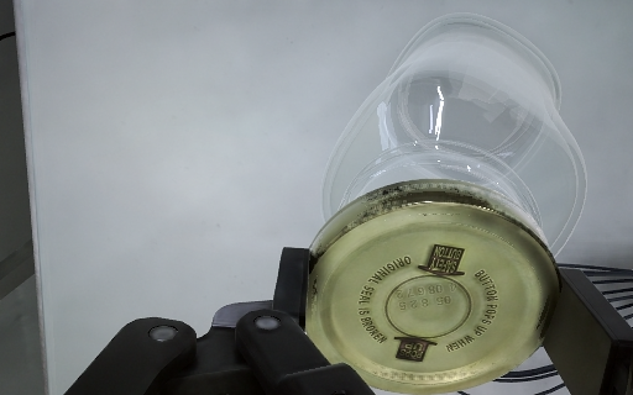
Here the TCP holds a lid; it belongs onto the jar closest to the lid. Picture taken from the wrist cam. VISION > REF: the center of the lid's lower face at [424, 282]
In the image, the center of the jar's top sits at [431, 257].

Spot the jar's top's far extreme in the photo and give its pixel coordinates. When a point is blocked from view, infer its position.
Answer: [412, 339]
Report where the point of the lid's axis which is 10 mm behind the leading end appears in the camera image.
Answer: [428, 308]
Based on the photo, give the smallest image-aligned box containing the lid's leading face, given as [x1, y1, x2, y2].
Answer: [302, 177, 550, 367]
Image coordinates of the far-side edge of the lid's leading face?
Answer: [402, 366]
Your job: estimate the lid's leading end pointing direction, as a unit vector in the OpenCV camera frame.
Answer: [0.04, -0.55, 0.84]
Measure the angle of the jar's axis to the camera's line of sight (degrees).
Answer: 30°
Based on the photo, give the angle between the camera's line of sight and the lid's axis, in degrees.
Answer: 41°
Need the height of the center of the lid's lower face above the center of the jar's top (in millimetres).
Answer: 13.3 mm
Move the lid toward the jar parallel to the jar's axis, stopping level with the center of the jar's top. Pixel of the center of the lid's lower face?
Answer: [430, 257]
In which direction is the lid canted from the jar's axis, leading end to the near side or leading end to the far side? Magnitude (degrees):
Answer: Near side, 7°
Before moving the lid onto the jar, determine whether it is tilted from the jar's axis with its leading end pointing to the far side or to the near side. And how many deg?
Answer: Near side, 7°
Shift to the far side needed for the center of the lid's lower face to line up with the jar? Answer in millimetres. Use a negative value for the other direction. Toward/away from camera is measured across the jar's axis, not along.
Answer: -0.1
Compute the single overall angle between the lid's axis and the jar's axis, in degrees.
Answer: 16°
